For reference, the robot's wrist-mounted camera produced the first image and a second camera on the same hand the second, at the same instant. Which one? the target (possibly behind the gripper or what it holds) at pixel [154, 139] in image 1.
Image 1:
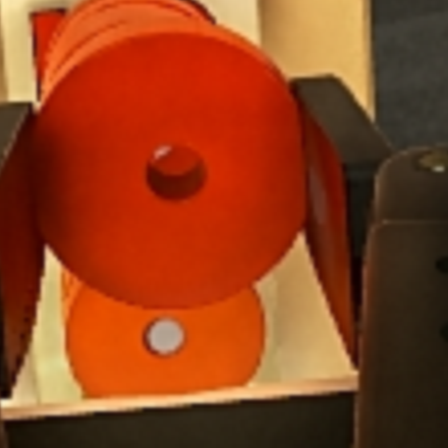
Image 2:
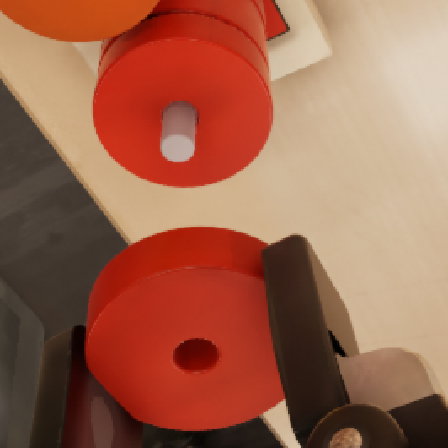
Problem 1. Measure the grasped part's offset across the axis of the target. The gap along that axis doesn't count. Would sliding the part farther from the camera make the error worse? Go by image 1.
No

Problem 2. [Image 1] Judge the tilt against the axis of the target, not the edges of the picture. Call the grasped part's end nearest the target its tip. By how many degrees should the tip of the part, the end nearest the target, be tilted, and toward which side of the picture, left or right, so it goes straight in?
5° to the left

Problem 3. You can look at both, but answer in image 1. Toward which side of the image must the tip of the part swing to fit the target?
Left
